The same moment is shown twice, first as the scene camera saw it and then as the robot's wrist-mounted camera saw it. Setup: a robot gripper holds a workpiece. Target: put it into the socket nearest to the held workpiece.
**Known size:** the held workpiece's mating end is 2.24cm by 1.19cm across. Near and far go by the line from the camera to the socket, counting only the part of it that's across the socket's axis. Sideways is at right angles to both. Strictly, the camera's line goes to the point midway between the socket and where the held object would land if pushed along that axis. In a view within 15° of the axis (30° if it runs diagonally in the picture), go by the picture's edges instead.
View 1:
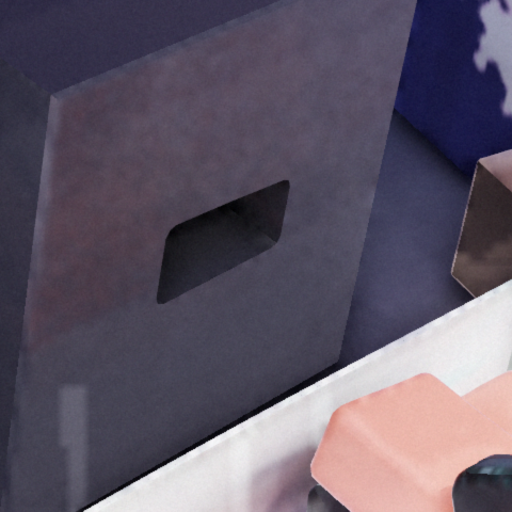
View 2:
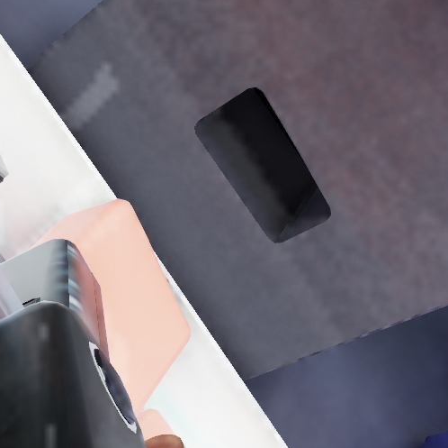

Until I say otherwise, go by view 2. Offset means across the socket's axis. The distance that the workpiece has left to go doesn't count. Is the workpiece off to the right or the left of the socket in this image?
The left

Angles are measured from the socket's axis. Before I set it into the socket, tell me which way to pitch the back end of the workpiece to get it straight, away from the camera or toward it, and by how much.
Toward the camera by 4°

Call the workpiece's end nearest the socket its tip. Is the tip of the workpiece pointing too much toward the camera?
Yes

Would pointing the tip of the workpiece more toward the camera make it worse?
Yes

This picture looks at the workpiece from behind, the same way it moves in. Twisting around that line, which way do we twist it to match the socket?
Counterclockwise.

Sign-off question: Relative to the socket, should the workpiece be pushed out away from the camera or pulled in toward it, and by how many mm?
In toward the camera, 7.4 mm

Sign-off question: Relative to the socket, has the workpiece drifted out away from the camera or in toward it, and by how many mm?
Out away from the camera, 7.4 mm
